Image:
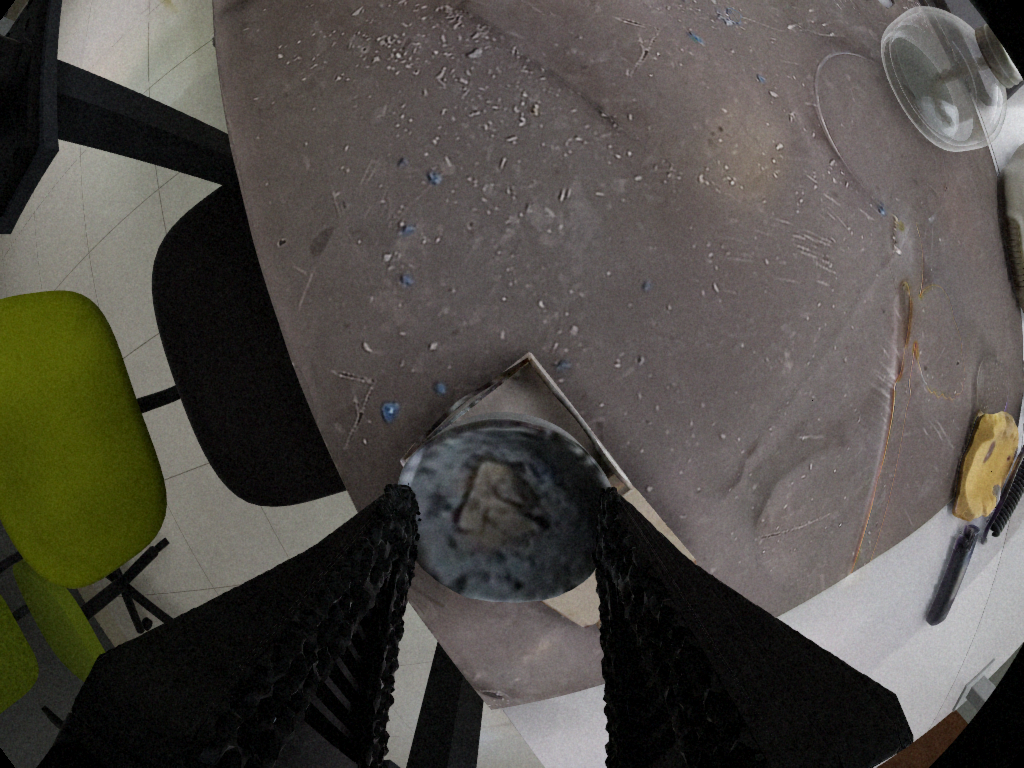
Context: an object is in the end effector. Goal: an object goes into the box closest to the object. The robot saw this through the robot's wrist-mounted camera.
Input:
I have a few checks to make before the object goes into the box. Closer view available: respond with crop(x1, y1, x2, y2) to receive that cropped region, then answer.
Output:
crop(200, 290, 630, 720)
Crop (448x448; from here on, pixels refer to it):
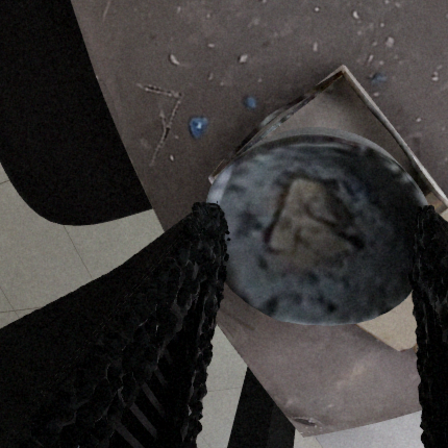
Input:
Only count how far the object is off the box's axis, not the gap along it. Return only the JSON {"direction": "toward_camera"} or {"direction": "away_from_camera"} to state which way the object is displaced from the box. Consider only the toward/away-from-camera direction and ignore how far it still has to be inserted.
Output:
{"direction": "toward_camera"}
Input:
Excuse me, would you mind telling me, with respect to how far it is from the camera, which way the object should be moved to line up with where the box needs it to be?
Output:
Farther from the camera
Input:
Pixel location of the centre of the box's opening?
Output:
(330, 196)
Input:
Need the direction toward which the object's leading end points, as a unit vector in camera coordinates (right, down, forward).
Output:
[0.02, -0.20, 0.98]
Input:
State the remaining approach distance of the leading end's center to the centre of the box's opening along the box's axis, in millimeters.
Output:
20 mm
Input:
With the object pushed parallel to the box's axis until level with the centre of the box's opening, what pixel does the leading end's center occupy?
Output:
(321, 187)
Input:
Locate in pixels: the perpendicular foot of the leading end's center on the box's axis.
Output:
(329, 228)
